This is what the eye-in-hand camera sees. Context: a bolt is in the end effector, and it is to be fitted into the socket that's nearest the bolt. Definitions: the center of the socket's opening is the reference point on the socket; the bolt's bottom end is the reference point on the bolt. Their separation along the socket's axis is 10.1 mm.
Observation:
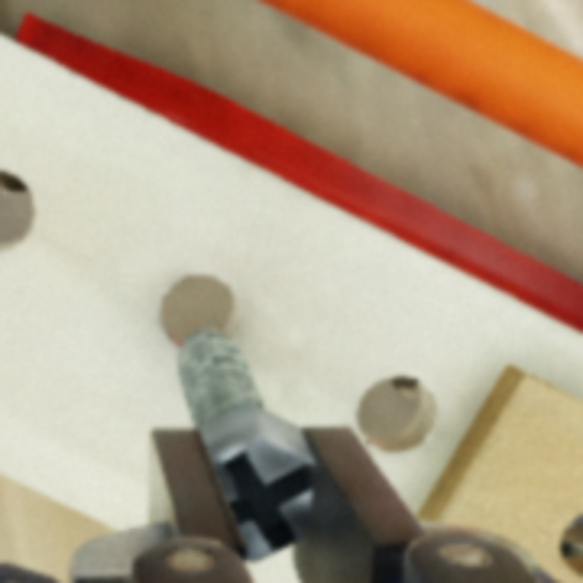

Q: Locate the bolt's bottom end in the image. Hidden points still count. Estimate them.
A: (204, 345)
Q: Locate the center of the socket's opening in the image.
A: (200, 314)
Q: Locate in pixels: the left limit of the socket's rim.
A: (160, 314)
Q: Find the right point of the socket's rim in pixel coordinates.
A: (240, 314)
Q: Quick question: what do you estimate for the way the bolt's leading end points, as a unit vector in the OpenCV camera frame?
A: [-0.04, -0.41, 0.91]
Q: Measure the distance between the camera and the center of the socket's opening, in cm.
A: 22.1 cm
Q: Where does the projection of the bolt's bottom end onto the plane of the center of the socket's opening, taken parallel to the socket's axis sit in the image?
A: (198, 333)
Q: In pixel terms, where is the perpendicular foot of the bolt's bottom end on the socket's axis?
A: (206, 325)
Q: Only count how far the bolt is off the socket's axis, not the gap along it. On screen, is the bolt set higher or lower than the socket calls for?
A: lower
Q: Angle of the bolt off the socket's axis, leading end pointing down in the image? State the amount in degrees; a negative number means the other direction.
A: -12
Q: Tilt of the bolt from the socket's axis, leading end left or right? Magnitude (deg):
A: left, 3°
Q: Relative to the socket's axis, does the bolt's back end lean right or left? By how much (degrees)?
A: right, 3°
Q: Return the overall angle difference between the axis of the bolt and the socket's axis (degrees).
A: 12°
